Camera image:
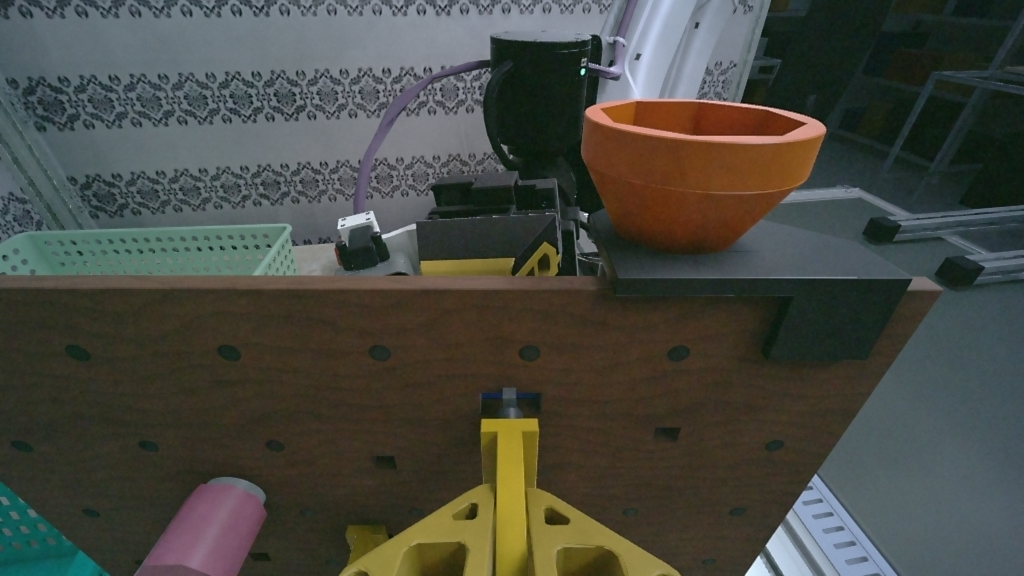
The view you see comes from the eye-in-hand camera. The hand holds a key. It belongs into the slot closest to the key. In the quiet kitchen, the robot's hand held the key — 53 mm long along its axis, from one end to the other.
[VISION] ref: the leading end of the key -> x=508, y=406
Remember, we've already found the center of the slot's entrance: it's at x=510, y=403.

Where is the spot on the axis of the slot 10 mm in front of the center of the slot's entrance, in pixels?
x=510, y=432
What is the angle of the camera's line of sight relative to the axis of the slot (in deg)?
49
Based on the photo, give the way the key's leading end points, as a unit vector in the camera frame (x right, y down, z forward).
[-0.02, -0.52, 0.85]
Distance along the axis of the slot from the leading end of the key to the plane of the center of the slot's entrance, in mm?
1 mm
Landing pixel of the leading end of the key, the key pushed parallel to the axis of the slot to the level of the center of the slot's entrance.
x=508, y=403
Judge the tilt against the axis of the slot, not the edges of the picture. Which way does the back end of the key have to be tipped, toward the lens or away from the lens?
Away from the lens
